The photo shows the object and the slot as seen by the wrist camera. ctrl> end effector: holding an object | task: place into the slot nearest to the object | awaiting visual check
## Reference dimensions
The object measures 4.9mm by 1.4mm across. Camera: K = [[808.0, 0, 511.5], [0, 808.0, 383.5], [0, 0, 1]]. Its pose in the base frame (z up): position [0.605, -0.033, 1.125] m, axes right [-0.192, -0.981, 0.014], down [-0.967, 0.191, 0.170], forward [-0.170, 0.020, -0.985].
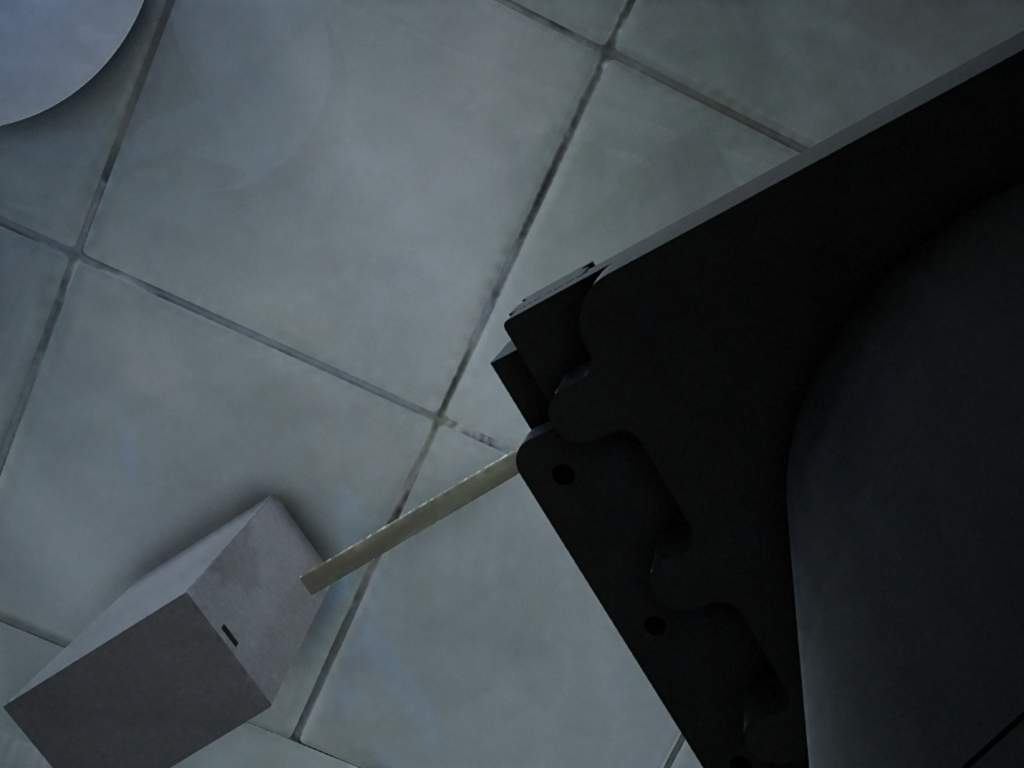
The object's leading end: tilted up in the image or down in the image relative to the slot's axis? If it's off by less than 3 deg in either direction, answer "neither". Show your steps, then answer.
Leading end at (306, 585)
30 mm back along its center line: (422, 517)
If it were straight, that would be at (420, 515)
The difference has a component of 2.6 px down in the image
At about 4.62 px/mm, that's 2.6 / 4.62 = 0.6 mm
Its tail end leans asin(0.6 / 30) = 1° that way, so its leading end points up in the image
=> neither
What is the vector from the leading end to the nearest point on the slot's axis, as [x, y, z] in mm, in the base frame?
[0.0, 0.0, 2.0]
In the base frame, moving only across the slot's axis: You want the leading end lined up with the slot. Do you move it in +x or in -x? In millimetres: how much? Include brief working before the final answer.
Move down in the image ≈ 0.5 mm, along [-0.91, -0.35, 0.23]
Move away from the camera ≈ -1.9 mm, along [-0.21, -0.08, -0.97]
x: 0.5 × -0.91 + -1.9 × -0.21 = -0.1 mm
=> -x, 0.1 mm
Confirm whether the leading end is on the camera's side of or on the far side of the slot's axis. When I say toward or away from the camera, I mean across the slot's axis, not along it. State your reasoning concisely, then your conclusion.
Leading end at (306, 585), slot at (229, 635)
Gap along the axis ≈ 19.7 mm
Pushed straight in, it lands at (232, 631)
Its miss has a component of 4.7 px away from the camera
Scale that way ≈ 2.42 px/mm
Offset = 4.7 / 2.42 = 1.9 mm
=> far side
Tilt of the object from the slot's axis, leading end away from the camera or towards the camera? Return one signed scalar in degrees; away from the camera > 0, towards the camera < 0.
-2
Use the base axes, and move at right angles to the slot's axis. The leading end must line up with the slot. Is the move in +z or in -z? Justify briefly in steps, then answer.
Move down in the image ≈ 0.5 mm, along [-0.91, -0.35, 0.23]
Move away from the camera ≈ -1.9 mm, along [-0.21, -0.08, -0.97]
z: 0.5 × 0.23 + -1.9 × -0.97 = 2.0 mm
=> +z
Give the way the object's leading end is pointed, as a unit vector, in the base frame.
[-0.34, 0.94, 0.02]
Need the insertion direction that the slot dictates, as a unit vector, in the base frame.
[-0.36, 0.93, 0.00]
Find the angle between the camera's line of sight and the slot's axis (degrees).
61 deg
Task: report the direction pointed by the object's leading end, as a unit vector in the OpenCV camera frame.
[-0.86, 0.51, 0.05]
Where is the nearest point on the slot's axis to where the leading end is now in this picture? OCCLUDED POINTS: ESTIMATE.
(304, 589)
